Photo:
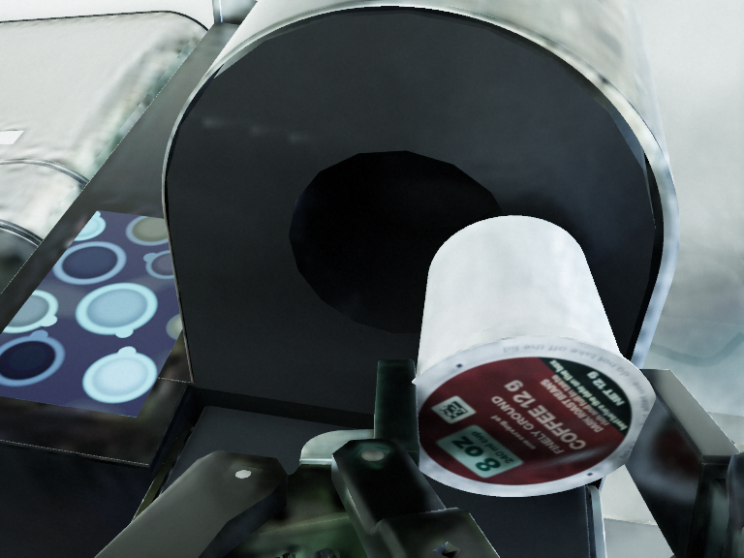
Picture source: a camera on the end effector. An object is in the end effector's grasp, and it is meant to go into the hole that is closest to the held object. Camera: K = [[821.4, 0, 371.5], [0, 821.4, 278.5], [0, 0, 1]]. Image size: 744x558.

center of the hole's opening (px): (400, 249)
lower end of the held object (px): (505, 270)
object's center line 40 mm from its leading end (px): (520, 406)
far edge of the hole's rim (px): (391, 331)
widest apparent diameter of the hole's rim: 227 px
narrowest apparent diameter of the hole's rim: 178 px
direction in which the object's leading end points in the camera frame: [0.04, -0.68, 0.73]
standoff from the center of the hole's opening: 5.6 mm
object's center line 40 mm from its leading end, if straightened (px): (495, 396)
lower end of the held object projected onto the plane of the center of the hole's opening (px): (506, 256)
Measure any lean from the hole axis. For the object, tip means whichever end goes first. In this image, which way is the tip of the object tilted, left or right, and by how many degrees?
Left, 7 degrees
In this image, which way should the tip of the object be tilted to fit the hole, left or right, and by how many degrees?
Right, 7 degrees
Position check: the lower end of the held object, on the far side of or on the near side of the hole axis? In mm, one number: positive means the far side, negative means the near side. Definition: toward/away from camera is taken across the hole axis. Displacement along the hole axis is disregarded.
-2.8
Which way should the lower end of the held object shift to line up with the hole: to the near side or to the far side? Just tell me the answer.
far side
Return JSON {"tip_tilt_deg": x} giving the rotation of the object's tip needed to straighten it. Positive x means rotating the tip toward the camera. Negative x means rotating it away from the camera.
{"tip_tilt_deg": -3}
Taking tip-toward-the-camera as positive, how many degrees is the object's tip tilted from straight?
3 degrees
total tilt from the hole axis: 8°
